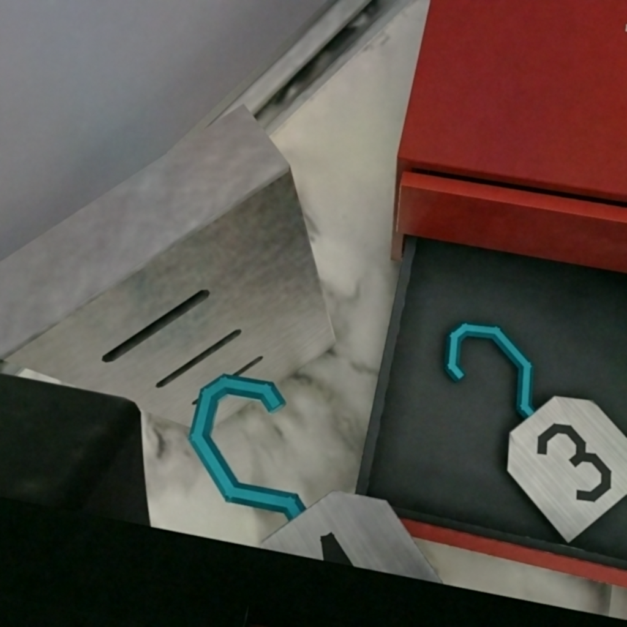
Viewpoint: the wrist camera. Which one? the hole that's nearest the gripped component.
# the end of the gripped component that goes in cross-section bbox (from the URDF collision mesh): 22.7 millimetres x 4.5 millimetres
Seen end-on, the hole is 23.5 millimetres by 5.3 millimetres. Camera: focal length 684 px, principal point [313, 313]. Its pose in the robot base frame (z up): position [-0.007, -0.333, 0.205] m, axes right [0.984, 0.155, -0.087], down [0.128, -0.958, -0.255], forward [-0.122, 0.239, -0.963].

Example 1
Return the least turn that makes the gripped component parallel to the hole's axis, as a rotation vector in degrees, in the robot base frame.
[2, 2, 0]
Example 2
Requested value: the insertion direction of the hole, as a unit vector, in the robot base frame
[-0.68, 0.73, 0.00]
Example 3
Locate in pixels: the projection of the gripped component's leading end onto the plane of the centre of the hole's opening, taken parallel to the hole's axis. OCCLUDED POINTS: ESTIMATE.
[196, 357]
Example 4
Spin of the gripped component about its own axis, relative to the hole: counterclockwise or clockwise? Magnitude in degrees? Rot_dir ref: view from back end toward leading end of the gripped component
clockwise, 2°
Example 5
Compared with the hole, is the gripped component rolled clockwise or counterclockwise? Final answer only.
clockwise
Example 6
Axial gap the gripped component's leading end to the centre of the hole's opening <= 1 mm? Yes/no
no
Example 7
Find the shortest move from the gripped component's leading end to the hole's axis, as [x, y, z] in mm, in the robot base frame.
[0.1, 0.1, -1.6]
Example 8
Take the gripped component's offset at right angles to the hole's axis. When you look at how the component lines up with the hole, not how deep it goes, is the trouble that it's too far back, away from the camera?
No
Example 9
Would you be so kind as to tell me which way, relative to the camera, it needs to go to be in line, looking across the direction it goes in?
Away from the camera
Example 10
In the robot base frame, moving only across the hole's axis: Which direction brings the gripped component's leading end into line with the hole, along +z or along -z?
-z
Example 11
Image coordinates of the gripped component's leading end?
[212, 381]
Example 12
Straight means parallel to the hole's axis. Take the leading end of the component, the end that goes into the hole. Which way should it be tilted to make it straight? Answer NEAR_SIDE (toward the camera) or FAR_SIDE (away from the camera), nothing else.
NEAR_SIDE
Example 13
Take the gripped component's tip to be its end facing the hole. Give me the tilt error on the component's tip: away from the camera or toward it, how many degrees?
Away from the camera, 3°
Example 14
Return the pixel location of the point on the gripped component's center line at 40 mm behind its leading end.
[310, 534]
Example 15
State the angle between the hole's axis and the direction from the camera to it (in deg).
73°
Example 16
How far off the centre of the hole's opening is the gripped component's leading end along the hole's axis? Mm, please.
7 mm
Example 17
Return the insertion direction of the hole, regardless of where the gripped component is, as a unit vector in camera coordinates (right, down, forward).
[-0.56, -0.79, 0.26]
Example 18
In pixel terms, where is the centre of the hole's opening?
[199, 358]
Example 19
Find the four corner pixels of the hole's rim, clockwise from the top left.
[152, 385], [238, 327], [243, 332], [160, 389]
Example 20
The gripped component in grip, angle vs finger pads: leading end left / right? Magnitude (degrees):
left, 45°
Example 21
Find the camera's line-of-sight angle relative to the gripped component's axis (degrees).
72°
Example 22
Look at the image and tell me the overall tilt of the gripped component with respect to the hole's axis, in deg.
3°
